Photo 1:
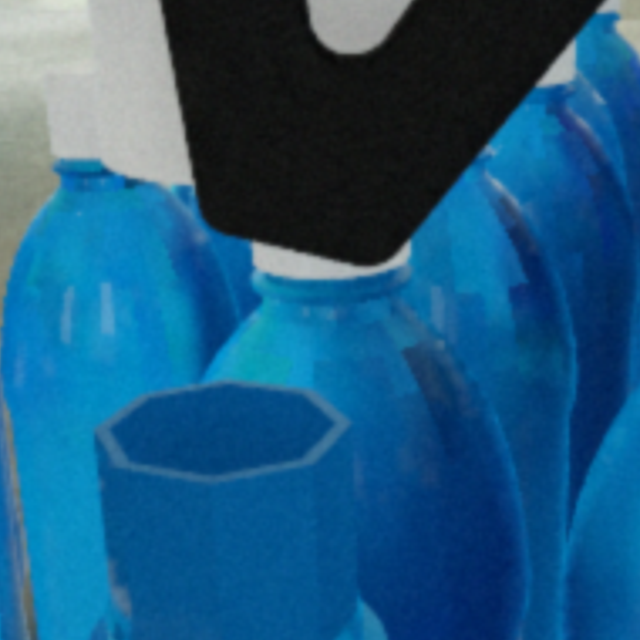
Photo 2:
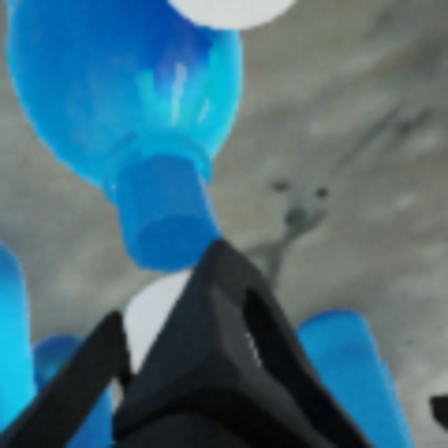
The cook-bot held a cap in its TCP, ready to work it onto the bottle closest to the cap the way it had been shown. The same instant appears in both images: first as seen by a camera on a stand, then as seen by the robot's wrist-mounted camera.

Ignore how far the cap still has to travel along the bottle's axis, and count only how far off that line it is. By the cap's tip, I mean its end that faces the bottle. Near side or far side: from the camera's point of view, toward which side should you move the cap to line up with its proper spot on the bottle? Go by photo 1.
Far side
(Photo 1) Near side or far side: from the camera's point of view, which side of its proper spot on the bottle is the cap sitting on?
Near side
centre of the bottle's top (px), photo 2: (173, 242)
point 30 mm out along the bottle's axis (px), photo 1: (200, 124)
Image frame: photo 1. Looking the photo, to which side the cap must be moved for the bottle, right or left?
Left
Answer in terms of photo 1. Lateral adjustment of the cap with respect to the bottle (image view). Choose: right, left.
Left
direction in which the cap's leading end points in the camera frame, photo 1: [0.08, 0.94, 0.33]
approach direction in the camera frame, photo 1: [0.09, 0.94, 0.33]
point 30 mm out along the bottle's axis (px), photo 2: (197, 336)
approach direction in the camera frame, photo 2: [-0.14, -0.80, 0.58]
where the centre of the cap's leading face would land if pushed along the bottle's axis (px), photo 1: (290, 444)
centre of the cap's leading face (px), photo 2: (190, 312)
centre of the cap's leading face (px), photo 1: (276, 144)
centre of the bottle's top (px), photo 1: (220, 426)
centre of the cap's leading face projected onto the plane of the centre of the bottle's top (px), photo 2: (167, 222)
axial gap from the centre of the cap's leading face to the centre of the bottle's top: 29 mm
